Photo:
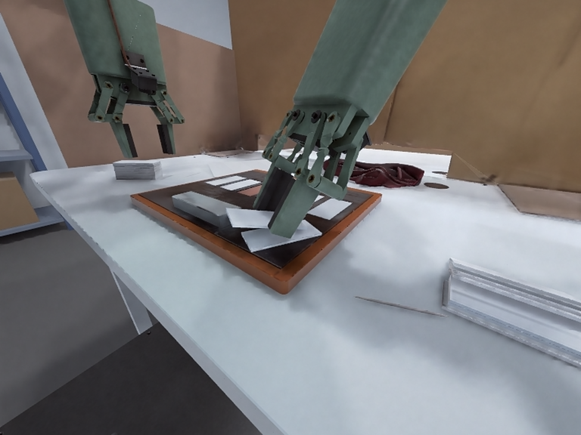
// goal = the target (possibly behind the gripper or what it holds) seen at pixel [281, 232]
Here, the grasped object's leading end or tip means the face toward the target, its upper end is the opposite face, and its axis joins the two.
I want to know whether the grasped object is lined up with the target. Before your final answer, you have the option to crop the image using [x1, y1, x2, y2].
[180, 130, 360, 310]
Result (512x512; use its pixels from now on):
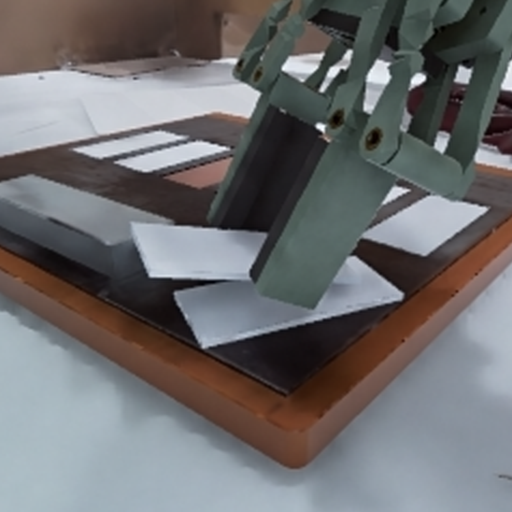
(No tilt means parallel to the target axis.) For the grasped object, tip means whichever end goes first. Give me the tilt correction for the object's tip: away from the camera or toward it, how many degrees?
Away from the camera, 2°
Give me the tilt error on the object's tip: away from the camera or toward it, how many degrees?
Toward the camera, 2°
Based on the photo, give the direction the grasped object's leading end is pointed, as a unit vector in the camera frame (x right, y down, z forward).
[-0.26, 0.90, 0.36]
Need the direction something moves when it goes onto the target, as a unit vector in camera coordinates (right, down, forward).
[-0.02, 0.91, 0.42]
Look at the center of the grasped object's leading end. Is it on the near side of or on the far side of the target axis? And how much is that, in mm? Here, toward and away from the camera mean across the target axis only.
2 mm to the far side
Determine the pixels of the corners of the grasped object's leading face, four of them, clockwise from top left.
[129, 228], [317, 241], [360, 283], [149, 277]
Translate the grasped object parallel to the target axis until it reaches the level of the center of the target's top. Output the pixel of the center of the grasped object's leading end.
[248, 291]
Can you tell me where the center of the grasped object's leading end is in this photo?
[247, 256]
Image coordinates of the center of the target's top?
[289, 292]
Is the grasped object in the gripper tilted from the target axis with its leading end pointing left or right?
Left
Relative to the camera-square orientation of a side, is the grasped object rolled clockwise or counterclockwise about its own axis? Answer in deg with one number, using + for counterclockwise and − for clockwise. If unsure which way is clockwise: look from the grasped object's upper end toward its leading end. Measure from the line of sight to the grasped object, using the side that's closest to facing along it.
+26
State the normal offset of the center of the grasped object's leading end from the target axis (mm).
15
